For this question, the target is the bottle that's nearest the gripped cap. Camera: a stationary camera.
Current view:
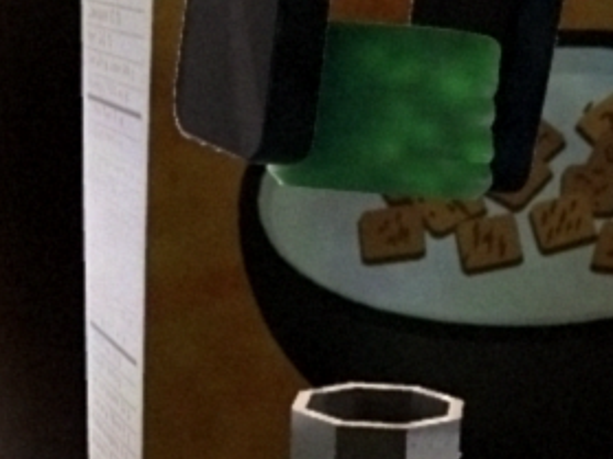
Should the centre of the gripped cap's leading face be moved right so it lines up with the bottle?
yes
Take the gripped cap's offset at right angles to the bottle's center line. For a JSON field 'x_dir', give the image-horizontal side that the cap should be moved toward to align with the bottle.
right
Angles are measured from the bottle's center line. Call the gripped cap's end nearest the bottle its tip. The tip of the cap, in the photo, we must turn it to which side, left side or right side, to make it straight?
right
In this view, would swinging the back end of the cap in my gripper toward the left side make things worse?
No
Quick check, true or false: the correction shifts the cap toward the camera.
True
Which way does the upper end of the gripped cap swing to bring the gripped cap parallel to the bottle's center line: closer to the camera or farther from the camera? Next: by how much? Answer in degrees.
7 degrees closer
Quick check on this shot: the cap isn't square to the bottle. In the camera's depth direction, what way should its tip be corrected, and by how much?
Away from the camera, 7°
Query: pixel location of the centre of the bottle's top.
(378, 404)
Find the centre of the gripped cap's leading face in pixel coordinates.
(377, 192)
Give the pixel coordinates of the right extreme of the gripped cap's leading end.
(487, 201)
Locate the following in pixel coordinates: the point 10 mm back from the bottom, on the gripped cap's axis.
(384, 103)
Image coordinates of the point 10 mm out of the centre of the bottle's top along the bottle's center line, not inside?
(381, 319)
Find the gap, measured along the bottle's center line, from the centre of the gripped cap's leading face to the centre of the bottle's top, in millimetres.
23.0
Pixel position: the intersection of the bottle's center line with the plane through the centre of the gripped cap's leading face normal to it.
(386, 204)
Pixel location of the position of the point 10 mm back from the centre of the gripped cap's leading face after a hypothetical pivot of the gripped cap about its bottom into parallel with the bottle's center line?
(381, 104)
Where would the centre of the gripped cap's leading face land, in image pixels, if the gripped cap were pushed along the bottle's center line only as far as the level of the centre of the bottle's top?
(370, 386)
